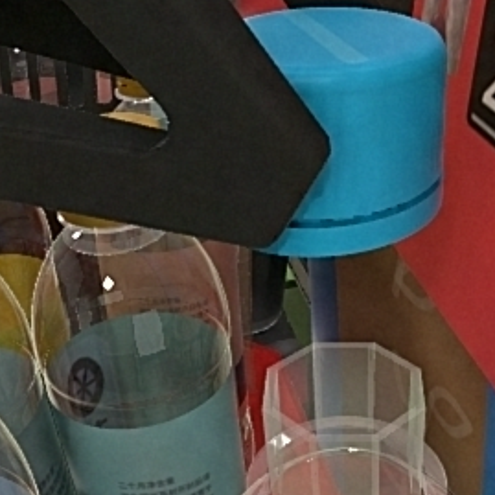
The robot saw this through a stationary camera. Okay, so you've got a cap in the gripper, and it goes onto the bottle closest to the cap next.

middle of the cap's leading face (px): (323, 194)
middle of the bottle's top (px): (343, 388)
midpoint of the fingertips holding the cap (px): (349, 143)
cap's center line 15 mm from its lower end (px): (320, 79)
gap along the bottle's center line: 29 mm
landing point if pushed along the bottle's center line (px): (325, 382)
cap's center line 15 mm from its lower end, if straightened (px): (326, 77)

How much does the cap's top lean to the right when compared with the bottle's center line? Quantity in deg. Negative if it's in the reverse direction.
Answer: -3

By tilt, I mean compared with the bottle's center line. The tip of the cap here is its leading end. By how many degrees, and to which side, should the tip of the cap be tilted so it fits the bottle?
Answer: 3° to the left

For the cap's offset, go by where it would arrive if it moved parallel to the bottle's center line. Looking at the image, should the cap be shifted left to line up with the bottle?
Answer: No

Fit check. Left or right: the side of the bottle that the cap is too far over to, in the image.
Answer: Left

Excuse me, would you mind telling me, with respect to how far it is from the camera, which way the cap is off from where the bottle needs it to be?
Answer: Too far from the camera

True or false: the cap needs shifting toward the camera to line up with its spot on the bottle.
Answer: True

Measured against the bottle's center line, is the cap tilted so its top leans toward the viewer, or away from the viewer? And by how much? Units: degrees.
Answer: 3° toward

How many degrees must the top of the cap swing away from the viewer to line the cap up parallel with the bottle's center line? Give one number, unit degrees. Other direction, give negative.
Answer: 3
